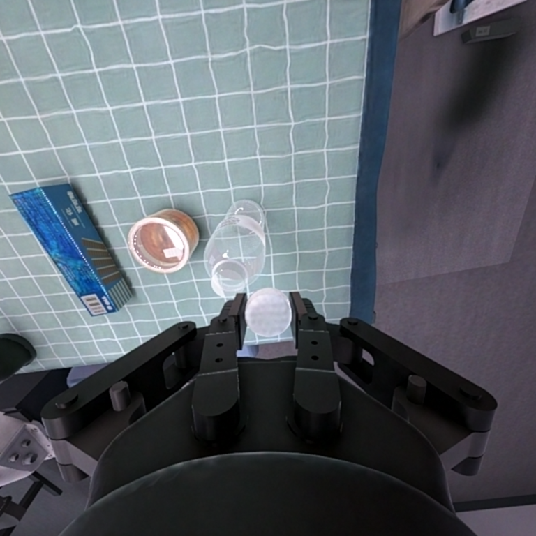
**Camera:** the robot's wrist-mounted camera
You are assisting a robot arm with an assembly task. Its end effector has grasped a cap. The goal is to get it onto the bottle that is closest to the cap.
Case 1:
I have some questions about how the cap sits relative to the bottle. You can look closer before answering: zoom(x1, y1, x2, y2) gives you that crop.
zoom(190, 190, 370, 370)
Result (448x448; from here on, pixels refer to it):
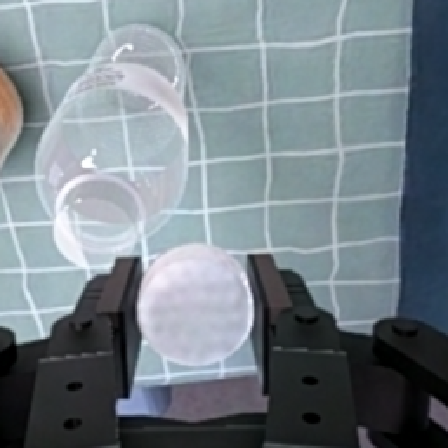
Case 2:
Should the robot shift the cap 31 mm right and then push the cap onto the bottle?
Not yet. That move goes the wrong way. Swing the cap's tail end 2° right and 13° away from the camera, pivoting on its leading end. Shift the cap 31 mm left. Then slide it straight on.
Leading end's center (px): (194, 293)
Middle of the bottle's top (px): (94, 235)
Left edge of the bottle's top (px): (52, 230)
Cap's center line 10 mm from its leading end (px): (195, 309)
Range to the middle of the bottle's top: 18.2 cm
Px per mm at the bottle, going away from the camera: 2.7
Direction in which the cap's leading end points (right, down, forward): [-0.01, -0.23, 0.97]
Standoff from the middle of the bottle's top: 26 mm
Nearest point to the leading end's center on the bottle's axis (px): (81, 283)
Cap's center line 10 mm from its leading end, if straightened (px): (195, 316)
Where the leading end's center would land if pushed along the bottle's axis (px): (193, 244)
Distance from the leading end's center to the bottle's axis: 31 mm
